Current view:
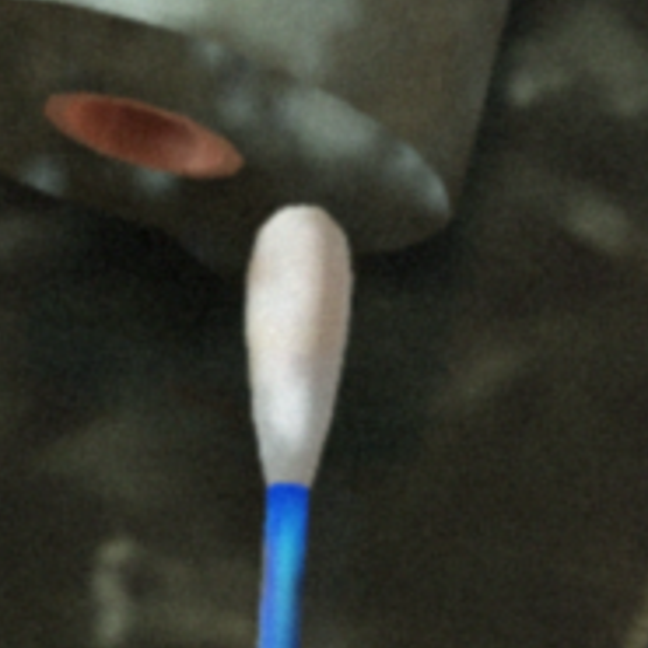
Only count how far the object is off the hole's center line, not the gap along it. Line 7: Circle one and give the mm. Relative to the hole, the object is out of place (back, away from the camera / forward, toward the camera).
Forward, toward the camera, 5 mm

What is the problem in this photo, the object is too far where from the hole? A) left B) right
B

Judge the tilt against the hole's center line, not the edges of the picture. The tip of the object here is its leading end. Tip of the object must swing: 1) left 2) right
2

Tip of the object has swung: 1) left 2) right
1

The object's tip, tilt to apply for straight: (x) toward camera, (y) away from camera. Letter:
x
